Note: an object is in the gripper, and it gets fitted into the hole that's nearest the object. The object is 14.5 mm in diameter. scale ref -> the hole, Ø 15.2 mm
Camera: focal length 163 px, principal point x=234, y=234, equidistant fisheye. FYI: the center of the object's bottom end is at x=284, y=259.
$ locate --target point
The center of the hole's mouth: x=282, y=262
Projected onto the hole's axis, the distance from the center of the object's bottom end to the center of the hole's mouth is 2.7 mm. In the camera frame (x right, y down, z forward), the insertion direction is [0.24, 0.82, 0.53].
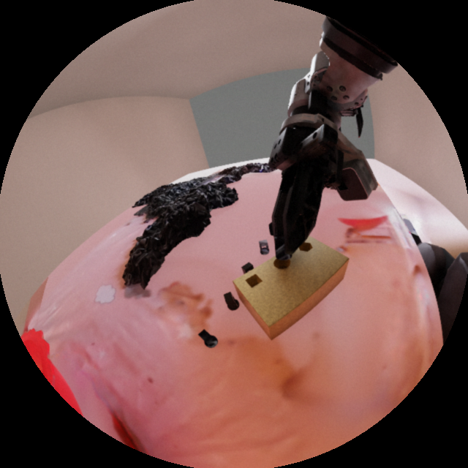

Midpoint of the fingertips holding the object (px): x=283, y=252
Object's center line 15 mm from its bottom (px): x=282, y=242
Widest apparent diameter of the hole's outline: 17 px
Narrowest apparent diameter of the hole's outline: 12 px
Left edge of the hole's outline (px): x=273, y=263
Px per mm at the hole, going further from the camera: 0.8
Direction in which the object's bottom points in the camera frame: [0.12, 0.99, 0.08]
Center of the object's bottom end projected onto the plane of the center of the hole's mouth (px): x=284, y=261
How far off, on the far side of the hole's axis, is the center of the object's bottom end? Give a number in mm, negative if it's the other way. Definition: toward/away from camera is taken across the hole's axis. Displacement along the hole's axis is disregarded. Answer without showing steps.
1.1
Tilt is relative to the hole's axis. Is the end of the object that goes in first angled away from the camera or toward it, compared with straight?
toward
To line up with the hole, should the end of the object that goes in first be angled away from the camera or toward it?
away
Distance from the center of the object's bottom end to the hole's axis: 2.3 mm
